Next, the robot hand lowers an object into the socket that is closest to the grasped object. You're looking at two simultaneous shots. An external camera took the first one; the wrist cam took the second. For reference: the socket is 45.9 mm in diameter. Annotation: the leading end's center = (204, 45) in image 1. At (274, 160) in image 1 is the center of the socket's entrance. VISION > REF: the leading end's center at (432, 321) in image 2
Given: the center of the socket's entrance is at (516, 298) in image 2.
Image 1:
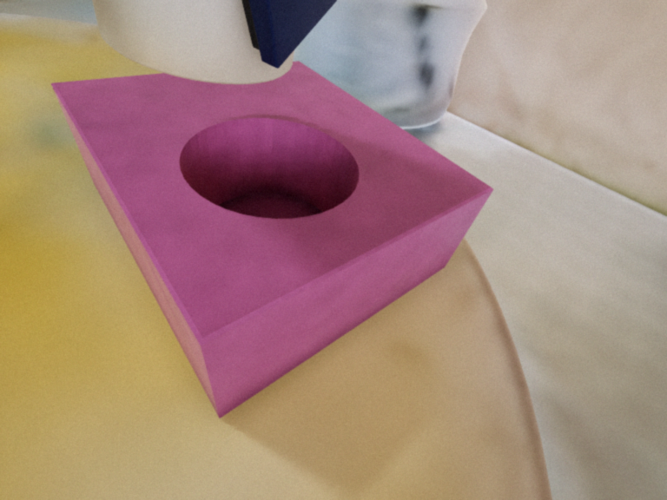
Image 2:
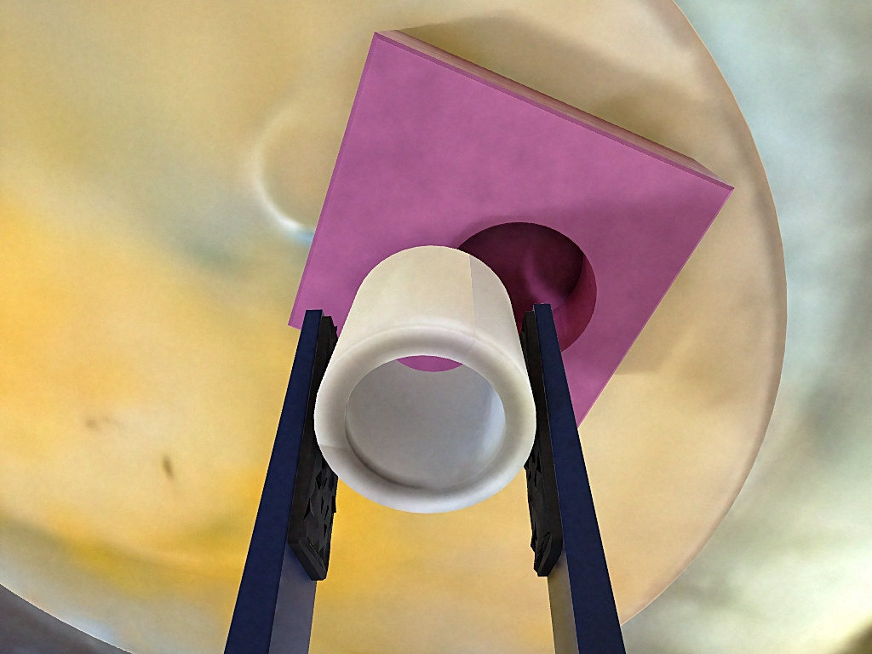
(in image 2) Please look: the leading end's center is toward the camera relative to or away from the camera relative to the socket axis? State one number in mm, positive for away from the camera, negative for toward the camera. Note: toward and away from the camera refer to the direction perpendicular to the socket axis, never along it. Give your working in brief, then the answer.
Image 2: leading end at (432, 321), socket at (516, 298)
Image 1: leading end at (204, 45), socket at (274, 160)
Let g be the gap along the axis, d the offset away from image 2's camera, and s the offset to the right in image 2
s ≈ -22.7 mm
In image 2 it looks 4.3 mm out along the axis: 0.43 g + 0.89 d + 0.14 s = 4.3
In image 1 it looks 25.0 mm out along the axis: 0.84 g - 0.43 d - 0.32 s = 25.0
Solving: g = 20.4 mm, d = -1.4 mm
Answer: -1.4
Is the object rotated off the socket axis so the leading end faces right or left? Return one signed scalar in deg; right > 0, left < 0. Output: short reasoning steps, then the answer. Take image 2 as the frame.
Leading end at (432, 321)
30 mm back along its center line: (428, 380)
If it were straight, that would be at (419, 384)
The difference has a component of 8.8 px right
At about 4.59 px/mm, that's 8.8 / 4.59 = 1.9 mm
Its rear end leans asin(1.9 / 30) = 4° that way, so its leading end points left
Answer: -4
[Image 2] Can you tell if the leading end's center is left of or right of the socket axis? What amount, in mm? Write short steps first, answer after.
Leading end at (432, 321), socket at (516, 298)
Gap along the axis ≈ 20.4 mm
Pushed straight in, it lands at (439, 289)
Its miss has a component of 77.6 px left
Scale that way ≈ 3.41 px/mm
Offset = 77.6 / 3.41 = 22.8 mm
Answer: Left, 22.8 mm
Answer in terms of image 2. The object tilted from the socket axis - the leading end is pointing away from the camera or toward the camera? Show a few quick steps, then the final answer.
If it were straight, the object would be seen about 28° from end-on
It's seen about 25° from end-on
Its rear end leans 28 - 25 = 3° toward the camera, so its leading end points away from the camera
Answer: Away
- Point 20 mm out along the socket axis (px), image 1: (277, 81)
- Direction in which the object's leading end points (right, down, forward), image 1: [-0.24, 0.67, 0.70]
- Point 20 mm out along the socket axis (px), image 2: (518, 330)
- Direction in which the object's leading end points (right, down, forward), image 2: [0.02, -0.43, 0.90]
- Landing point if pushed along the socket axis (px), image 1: (212, 125)
